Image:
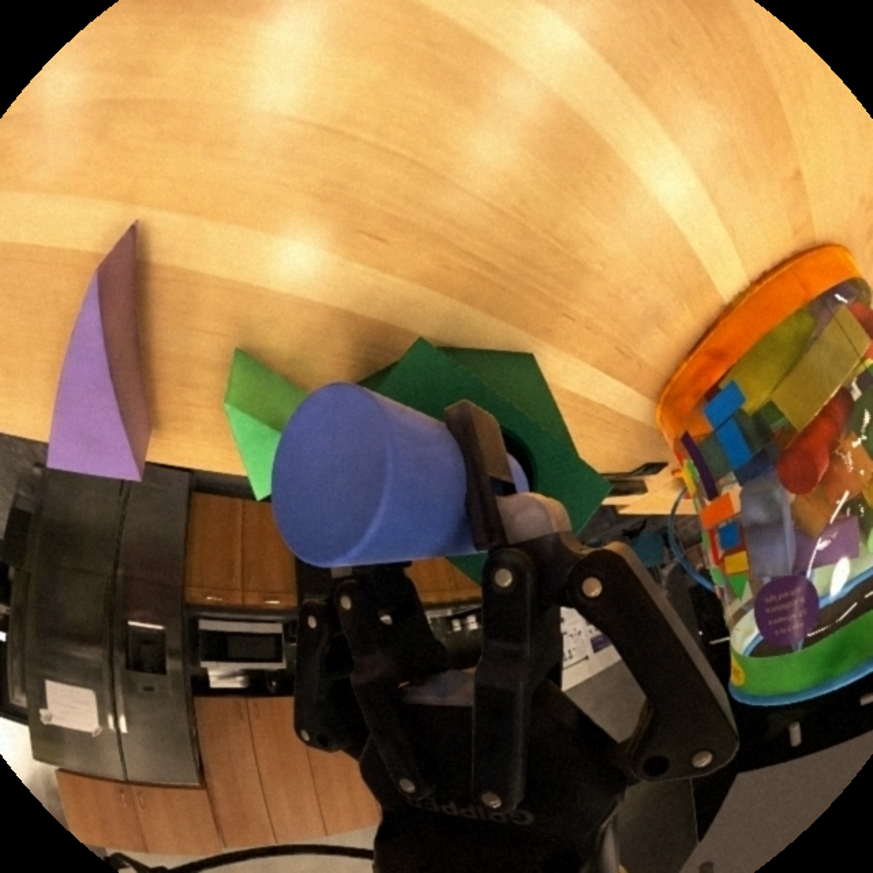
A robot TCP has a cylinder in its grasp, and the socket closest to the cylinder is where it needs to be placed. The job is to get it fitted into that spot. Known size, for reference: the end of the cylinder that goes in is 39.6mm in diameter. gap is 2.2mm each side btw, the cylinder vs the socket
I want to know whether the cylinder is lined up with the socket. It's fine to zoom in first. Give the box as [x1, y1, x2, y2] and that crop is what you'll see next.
[210, 270, 740, 800]
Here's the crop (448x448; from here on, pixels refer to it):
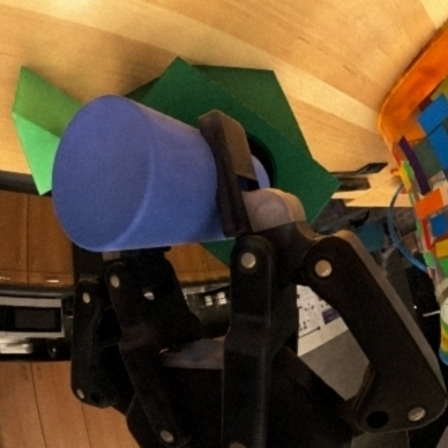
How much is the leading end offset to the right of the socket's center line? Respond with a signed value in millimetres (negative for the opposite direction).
-1
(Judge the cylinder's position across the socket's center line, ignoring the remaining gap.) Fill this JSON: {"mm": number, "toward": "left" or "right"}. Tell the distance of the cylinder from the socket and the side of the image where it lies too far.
{"mm": 1, "toward": "left"}
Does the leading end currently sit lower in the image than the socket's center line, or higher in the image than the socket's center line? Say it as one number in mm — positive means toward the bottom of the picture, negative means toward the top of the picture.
+8
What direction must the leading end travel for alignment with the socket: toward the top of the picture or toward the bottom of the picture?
up
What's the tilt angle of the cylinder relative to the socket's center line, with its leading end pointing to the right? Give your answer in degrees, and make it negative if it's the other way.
+25
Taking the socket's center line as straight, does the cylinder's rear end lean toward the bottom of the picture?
no
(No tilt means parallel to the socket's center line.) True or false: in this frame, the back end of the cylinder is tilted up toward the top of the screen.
True
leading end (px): [228, 193]
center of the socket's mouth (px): [230, 175]
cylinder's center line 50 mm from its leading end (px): [155, 179]
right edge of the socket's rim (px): [278, 175]
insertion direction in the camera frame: [0.13, 0.15, 0.98]
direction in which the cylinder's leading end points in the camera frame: [0.54, 0.22, 0.81]
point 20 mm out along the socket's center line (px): [230, 174]
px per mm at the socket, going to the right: 2.2
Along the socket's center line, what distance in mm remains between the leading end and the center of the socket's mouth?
Hard to tell when looking along the axis: roughly 3 to 19 mm. A look from the side would help.
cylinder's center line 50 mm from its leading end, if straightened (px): [226, 196]
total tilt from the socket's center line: 26 degrees
